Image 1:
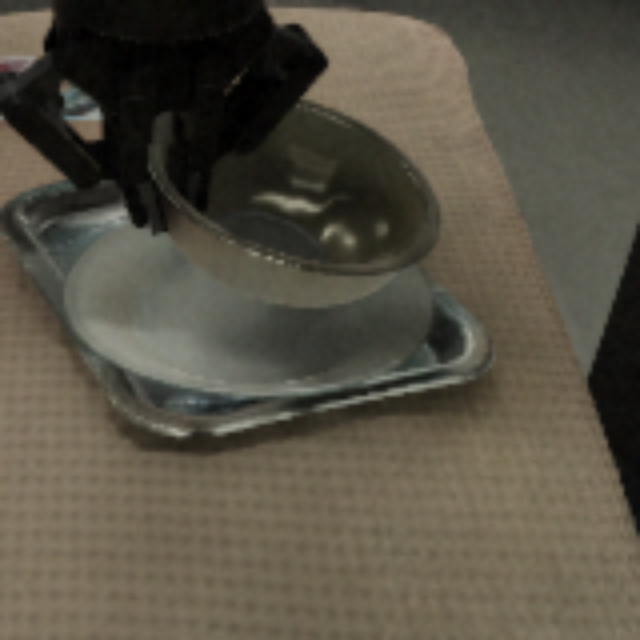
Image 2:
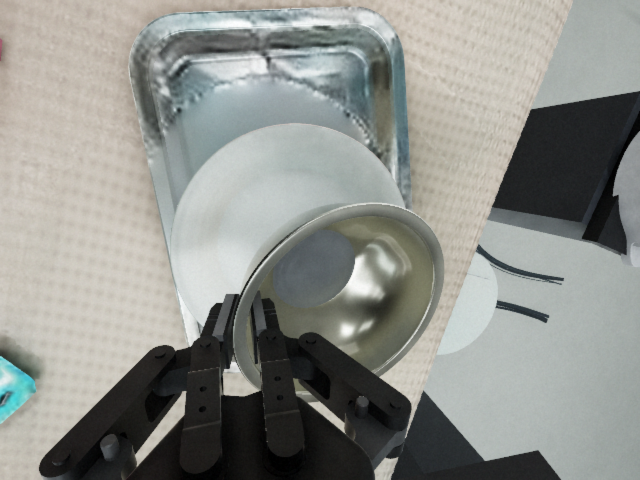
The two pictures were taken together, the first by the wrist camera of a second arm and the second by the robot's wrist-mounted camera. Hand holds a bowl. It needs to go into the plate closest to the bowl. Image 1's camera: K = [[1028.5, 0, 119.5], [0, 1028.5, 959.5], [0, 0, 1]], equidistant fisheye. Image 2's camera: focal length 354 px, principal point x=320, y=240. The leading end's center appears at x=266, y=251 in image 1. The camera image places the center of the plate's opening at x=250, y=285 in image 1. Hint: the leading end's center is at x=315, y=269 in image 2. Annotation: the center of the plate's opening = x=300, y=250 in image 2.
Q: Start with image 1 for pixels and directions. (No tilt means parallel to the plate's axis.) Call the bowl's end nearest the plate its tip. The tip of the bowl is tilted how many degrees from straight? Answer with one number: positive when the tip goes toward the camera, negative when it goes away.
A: -9.5°

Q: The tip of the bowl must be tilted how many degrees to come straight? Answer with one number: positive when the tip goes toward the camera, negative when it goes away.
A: +9.5°

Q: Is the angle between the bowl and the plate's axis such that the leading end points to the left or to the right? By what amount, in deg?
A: 13.5 deg left

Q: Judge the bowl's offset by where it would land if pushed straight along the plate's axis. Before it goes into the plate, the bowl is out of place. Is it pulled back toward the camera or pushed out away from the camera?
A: Pulled back

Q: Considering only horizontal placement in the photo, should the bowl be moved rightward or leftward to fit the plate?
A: It should be moved leftward.
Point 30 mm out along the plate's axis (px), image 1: x=251, y=237
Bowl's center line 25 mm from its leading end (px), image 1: x=280, y=215
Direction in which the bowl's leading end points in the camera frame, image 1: [-0.15, 0.14, 0.98]
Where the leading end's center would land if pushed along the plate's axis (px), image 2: x=307, y=260
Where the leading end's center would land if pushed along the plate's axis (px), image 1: x=265, y=291
